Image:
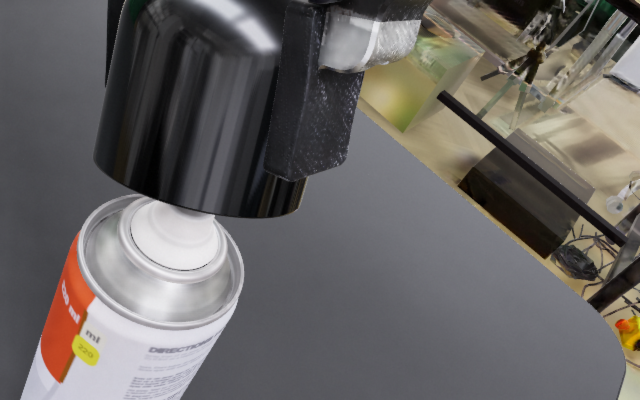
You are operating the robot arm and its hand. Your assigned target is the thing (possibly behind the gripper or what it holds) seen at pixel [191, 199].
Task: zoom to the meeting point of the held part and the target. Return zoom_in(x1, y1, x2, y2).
zoom_in(30, 0, 410, 380)
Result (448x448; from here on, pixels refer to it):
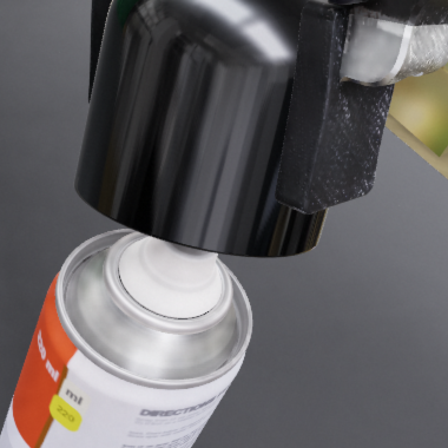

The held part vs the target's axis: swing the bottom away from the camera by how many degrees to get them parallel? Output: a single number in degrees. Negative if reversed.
+22

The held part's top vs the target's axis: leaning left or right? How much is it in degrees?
left, 11°

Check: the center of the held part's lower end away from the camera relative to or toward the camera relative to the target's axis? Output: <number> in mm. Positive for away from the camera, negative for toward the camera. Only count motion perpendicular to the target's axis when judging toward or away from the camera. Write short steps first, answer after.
Bottom at (201, 207), target at (190, 235)
Gap along the axis ≈ 15.1 mm
Pushed straight on, it lands at (179, 254)
Its miss has a component of 21.8 px toward the camera
Scale that way ≈ 2.95 px/mm
Offset = 21.8 / 2.95 = 7.4 mm
So: -7.4

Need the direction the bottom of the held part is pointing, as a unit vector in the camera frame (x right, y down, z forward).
[-0.28, 0.92, 0.28]
